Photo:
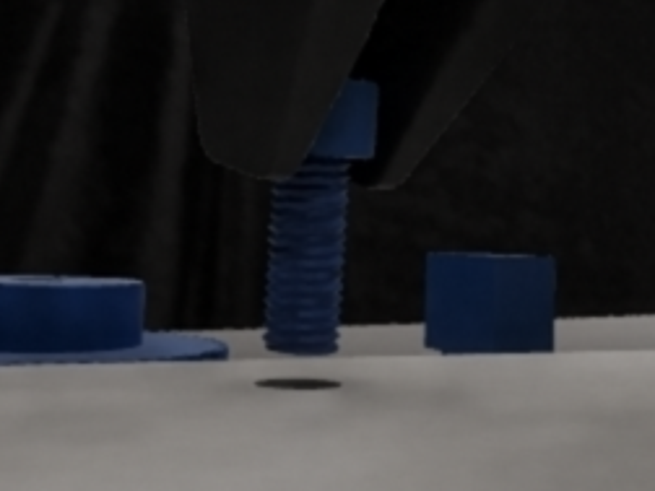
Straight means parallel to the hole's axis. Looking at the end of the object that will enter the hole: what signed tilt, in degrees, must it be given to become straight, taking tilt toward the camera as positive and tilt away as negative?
6°
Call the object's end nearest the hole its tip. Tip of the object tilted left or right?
Left
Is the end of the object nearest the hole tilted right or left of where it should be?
left
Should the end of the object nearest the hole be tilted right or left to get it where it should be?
right
